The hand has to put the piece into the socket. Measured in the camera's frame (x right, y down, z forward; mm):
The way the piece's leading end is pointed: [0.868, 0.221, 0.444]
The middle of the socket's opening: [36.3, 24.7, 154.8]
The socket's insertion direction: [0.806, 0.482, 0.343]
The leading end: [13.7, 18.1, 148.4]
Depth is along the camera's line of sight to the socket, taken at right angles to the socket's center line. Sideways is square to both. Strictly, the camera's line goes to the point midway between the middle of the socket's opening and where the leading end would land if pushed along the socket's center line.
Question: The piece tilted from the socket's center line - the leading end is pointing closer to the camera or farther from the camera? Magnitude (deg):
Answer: farther, 7 deg
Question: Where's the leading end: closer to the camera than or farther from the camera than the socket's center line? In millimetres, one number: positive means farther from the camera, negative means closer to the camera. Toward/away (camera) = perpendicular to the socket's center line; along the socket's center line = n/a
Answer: 2.0
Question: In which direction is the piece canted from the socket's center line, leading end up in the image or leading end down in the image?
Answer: up
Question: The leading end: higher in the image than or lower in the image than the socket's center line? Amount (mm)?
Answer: lower, 5.8 mm
